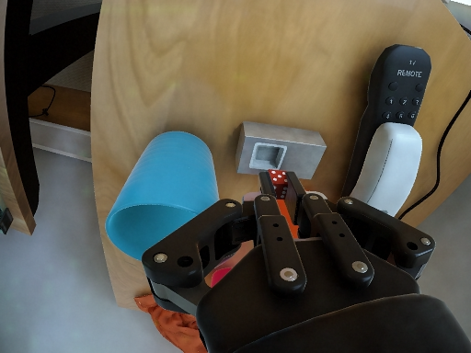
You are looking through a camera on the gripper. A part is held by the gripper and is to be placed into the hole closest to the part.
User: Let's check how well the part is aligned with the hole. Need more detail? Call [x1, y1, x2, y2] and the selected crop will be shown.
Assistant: [230, 130, 330, 230]
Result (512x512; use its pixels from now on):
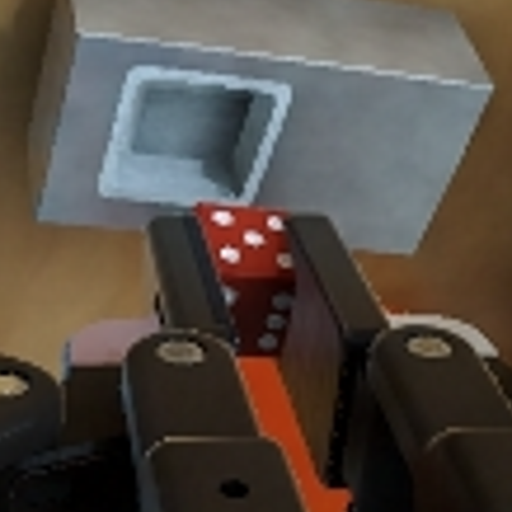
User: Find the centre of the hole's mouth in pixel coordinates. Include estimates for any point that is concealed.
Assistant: (193, 141)
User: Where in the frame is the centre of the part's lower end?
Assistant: (234, 245)
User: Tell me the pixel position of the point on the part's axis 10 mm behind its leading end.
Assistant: (243, 292)
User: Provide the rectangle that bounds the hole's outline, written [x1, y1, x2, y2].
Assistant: [109, 76, 280, 201]
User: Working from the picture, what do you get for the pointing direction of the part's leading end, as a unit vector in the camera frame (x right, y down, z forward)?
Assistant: [0.00, -0.64, 0.77]
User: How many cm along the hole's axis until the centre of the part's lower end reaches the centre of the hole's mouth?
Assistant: 1.78 cm
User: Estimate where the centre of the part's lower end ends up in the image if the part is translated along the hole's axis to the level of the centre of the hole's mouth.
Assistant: (214, 164)
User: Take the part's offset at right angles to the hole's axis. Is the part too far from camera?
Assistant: Yes
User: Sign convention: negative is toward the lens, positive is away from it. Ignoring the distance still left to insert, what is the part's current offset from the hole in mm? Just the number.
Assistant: 5.5
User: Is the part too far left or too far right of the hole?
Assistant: right
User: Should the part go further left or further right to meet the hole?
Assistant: left
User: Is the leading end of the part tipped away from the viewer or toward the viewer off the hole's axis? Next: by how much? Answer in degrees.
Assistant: 4 deg away
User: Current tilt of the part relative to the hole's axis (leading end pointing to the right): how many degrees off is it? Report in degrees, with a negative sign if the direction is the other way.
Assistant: 2
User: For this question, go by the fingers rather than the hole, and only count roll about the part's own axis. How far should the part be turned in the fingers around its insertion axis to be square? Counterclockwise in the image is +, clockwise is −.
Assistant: 7°
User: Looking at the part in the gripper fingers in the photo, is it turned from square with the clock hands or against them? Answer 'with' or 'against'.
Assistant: with
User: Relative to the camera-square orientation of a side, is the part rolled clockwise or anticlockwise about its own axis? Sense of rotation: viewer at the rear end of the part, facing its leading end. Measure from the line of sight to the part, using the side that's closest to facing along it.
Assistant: clockwise
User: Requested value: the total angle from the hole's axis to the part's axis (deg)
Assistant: 5
